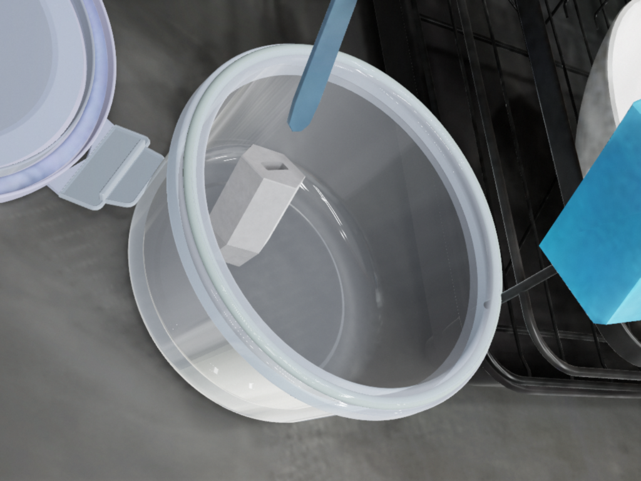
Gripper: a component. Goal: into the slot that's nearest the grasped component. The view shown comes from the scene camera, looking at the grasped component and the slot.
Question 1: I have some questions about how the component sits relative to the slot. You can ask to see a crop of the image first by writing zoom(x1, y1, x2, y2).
zoom(220, 40, 390, 210)
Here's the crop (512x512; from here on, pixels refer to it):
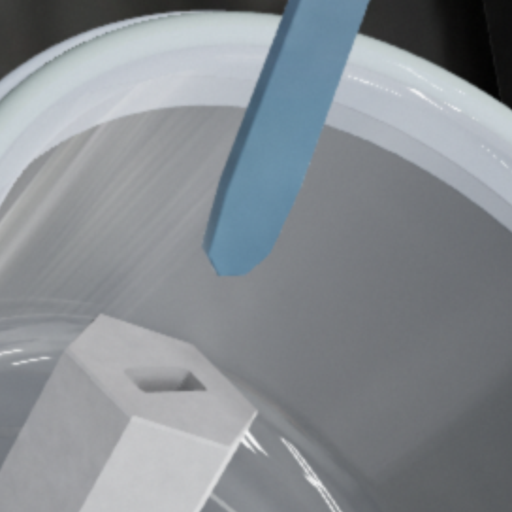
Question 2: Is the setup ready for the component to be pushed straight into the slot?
Not yet. Tilt the component's back end 9° right and 7° farther from the camera, pivoting on its leading end. Roll it 14° counterclockwise, as seen from its back end. Then push it straight in.
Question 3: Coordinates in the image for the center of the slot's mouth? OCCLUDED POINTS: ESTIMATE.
(164, 378)
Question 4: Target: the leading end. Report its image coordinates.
(227, 271)
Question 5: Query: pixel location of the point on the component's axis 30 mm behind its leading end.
(299, 64)
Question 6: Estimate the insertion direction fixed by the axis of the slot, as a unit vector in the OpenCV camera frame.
[-0.47, 0.76, 0.46]
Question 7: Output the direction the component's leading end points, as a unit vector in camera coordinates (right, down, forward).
[-0.30, 0.76, 0.57]
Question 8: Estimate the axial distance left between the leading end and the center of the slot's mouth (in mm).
17 mm
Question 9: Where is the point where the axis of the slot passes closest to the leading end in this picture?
(224, 270)
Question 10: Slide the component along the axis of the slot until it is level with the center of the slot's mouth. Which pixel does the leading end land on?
(166, 380)
